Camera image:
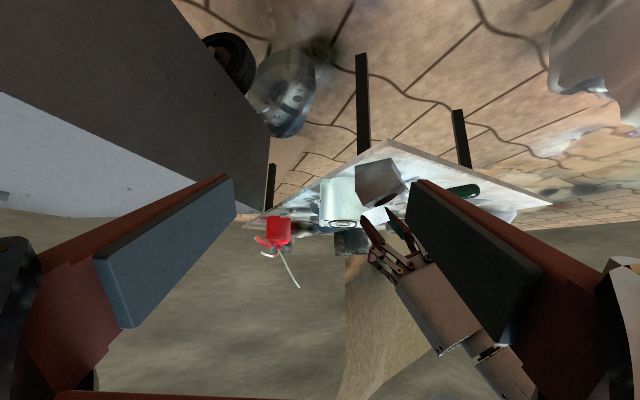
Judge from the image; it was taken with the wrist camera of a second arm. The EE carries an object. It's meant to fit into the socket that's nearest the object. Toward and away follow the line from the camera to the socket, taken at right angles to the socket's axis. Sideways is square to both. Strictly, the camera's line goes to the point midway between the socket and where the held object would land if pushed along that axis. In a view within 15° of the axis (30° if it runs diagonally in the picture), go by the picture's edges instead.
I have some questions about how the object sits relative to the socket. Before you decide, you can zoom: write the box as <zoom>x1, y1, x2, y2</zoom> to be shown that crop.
<zoom>320, 180, 420, 280</zoom>
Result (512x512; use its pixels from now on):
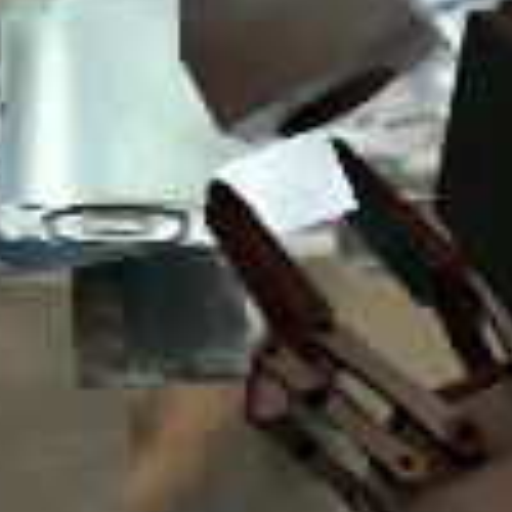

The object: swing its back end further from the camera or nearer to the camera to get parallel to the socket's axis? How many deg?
nearer, 9°

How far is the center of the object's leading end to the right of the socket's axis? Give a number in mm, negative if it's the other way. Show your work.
Leading end at [270, 150], socket at [335, 104]
Gap along the axis ≈ 4.2 mm
Pushed straight in, it lands at [264, 139]
Its miss has a component of 79.2 px to the left
Scale that way ≈ 3.06 px/mm
Offset = 79.2 / 3.06 = 25.9 mm
Answer: -25.9
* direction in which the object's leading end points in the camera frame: [-0.34, -0.92, 0.19]
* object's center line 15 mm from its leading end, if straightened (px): [291, 189]
